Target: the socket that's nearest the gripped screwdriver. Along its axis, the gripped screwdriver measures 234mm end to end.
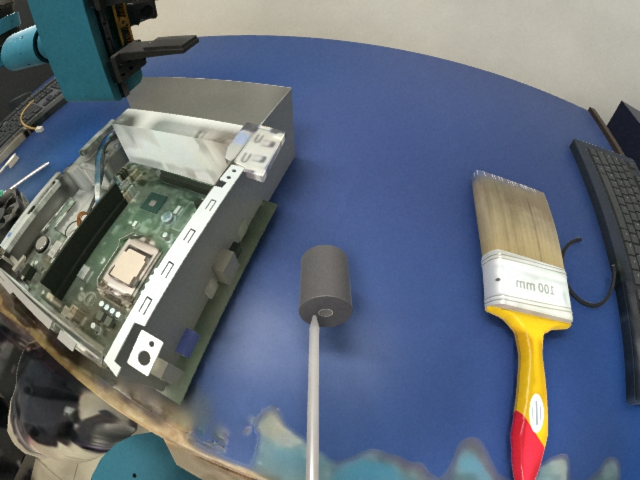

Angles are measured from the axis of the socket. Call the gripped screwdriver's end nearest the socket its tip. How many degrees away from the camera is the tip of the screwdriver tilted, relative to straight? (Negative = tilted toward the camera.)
6°
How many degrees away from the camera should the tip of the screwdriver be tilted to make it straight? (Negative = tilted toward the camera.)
-6°
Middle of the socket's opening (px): (325, 312)
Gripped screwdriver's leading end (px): (314, 315)
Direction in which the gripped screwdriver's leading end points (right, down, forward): [0.01, -0.58, 0.81]
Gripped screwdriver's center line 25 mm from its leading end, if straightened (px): (314, 348)
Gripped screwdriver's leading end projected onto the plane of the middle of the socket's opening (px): (314, 312)
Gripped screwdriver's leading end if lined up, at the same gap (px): (325, 316)
